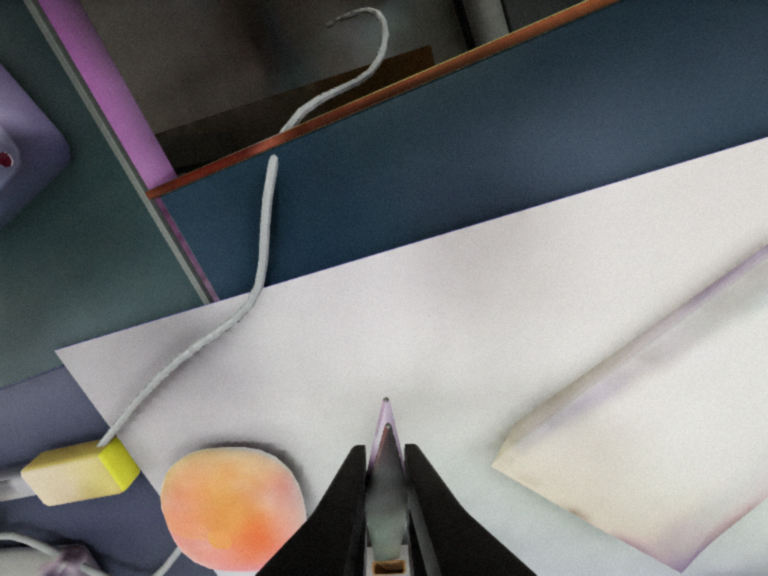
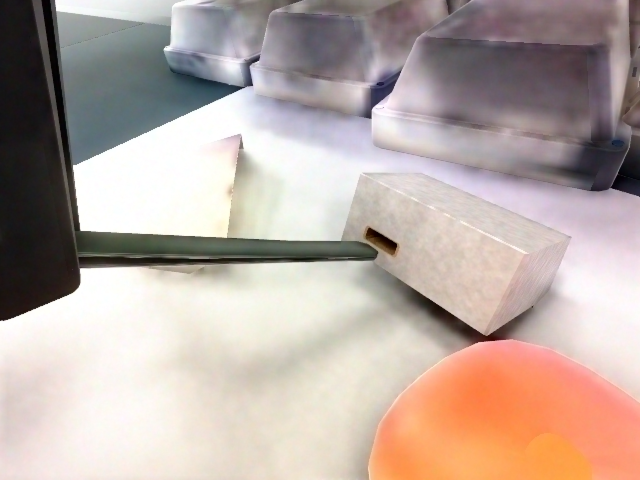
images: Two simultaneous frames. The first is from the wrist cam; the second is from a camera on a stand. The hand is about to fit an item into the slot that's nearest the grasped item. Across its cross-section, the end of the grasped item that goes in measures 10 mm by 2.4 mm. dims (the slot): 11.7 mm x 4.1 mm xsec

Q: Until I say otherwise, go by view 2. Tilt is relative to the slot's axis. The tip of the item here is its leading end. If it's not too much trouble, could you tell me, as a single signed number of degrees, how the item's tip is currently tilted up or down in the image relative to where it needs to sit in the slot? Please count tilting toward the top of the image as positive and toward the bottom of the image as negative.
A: -10°
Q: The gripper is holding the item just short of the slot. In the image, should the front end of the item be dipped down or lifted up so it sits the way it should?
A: up
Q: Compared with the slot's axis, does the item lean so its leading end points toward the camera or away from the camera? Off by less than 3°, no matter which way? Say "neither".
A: toward
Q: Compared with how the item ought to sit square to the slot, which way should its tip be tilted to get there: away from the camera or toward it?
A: Away from the camera
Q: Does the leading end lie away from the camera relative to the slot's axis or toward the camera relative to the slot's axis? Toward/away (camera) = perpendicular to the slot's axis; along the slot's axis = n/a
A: away
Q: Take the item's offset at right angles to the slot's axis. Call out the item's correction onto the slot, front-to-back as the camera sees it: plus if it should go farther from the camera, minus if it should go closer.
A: -2 mm
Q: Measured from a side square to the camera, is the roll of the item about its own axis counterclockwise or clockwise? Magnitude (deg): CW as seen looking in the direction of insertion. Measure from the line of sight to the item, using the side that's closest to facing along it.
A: 25° clockwise
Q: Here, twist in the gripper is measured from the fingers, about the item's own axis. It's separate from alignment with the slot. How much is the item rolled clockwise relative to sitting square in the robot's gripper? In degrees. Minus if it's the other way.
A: -2
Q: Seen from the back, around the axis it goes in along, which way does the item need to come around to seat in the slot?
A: Clockwise
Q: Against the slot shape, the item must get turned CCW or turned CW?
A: CW
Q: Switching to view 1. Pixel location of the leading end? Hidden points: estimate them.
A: (386,557)
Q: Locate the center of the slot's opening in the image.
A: (388,567)
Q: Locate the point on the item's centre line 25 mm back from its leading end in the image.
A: (386,544)
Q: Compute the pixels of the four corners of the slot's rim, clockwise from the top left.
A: (374,562), (403,560), (403,573), (374,574)
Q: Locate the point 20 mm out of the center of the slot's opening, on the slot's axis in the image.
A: (374,557)
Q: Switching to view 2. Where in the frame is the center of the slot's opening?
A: (380,241)
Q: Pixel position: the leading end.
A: (372,250)
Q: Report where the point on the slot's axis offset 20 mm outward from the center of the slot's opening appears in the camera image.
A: (334,249)
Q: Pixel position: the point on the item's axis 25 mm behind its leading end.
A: (296,249)
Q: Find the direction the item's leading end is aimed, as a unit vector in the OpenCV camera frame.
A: [0.86, 0.02, 0.51]
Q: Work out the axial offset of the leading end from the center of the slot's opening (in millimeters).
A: 3
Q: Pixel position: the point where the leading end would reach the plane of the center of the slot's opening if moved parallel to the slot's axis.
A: (378,249)
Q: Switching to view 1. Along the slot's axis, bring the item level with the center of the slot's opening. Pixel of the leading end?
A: (388,559)
